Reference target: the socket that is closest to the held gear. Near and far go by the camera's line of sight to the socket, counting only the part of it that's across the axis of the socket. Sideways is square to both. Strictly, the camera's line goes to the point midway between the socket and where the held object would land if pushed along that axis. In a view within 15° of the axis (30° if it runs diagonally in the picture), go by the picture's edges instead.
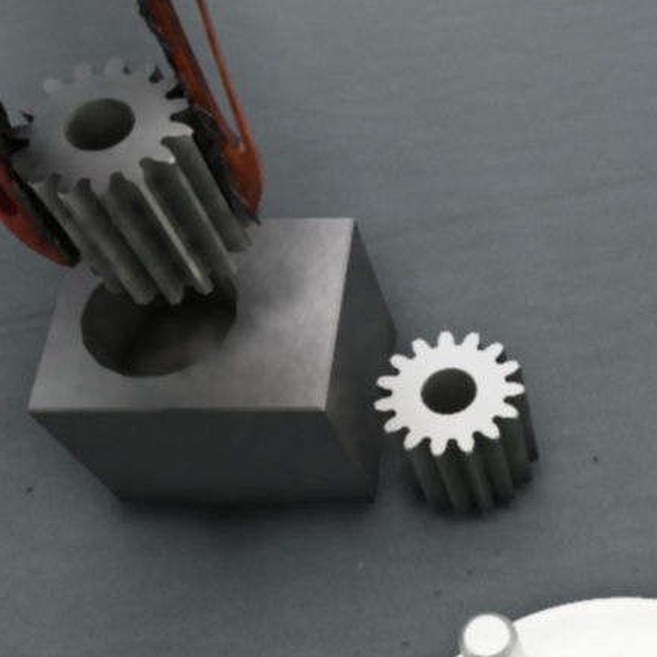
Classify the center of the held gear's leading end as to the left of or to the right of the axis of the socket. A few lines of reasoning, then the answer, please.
Lower end at (173, 241), socket at (159, 312)
Gap along the axis ≈ 12.8 mm
Pushed straight in, it lands at (203, 289)
Its miss has a component of 49.9 px to the right
Scale that way ≈ 3.69 px/mm
Offset = 49.9 / 3.69 = 13.5 mm
Answer: Right
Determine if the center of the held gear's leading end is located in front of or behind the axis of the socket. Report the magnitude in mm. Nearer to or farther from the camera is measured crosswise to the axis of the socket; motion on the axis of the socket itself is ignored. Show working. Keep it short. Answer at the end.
Lower end at (173, 241), socket at (159, 312)
Gap along the axis ≈ 12.8 mm
Pushed straight in, it lands at (203, 289)
Its miss has a component of 0.6 px away from the viewer
Scale that way ≈ 2.8 px/mm
Offset = 0.6 / 2.8 = 0.2 mm
Answer: Behind, 0.2 mm
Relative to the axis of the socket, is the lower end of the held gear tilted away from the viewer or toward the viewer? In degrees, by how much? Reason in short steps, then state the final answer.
If it were straight, the held gear would be seen about 58° from end-on
It's seen about 58° from end-on
Its tail end leans 58 - 58 = 0°
Answer: 0°
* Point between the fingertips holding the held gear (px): (166, 235)
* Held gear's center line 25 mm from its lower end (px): (101, 126)
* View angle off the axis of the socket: 56°
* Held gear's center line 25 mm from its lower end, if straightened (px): (101, 125)
